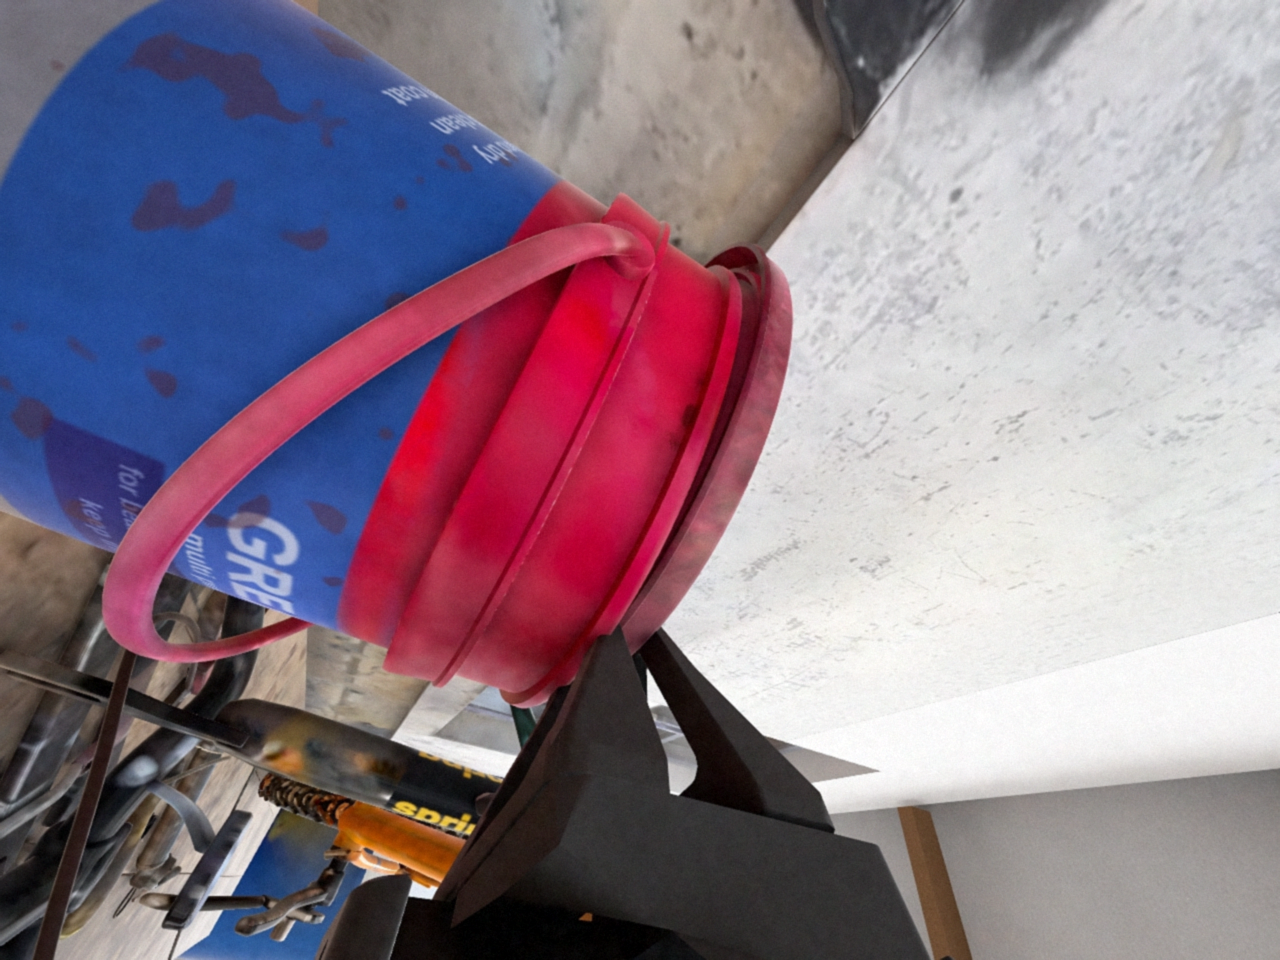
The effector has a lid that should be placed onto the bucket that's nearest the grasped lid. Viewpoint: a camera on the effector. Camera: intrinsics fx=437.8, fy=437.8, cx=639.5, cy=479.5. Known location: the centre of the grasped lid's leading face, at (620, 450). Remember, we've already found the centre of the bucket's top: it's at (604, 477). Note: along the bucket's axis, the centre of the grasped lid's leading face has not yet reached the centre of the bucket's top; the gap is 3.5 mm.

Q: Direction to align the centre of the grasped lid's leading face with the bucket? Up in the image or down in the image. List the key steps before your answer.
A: Leading end at (620, 450), bucket at (604, 477)
Gap along the axis ≈ 3.5 mm
Pushed straight on, it lands at (614, 447)
Its miss has a component of 31.8 px up in the image
Scale that way ≈ 2.07 px/mm
Offset = 31.8 / 2.07 = 15.4 mm
Final answer: Down
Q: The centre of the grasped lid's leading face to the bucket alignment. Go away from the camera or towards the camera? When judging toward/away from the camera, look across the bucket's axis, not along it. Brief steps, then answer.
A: Leading end at (620, 450), bucket at (604, 477)
Gap along the axis ≈ 3.5 mm
Pushed straight on, it lands at (614, 447)
Its miss has a component of 5.4 px away from the camera
Scale that way ≈ 0.43 px/mm
Offset = 5.4 / 0.43 = 12.6 mm
Final answer: Towards
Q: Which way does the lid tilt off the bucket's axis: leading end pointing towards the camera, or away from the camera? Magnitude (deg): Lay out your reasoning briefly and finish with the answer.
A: Leading end at (620, 450)
10 mm back along its center line: (637, 458)
If it were straight, that would be at (637, 459)
The difference has a component of 0.1 px away from the camera
At about 0.52 px/mm, that's 0.1 / 0.52 = 0.2 mm
Its back end leans asin(0.2 / 10) = 1° that way, so its leading end points towards the camera
Final answer: Towards, 1°
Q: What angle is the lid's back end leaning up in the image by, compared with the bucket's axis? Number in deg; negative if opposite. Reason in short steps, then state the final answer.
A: Leading end at (620, 450)
10 mm back along its center line: (637, 458)
If it were straight, that would be at (637, 459)
The difference has a component of 0.4 px up in the image
At about 1.98 px/mm, that's 0.4 / 1.98 = 0.2 mm
Its back end leans asin(0.2 / 10) = 1° that way, so its leading end points down in the image
Final answer: +1
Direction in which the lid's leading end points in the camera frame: [-0.86, -0.41, -0.30]
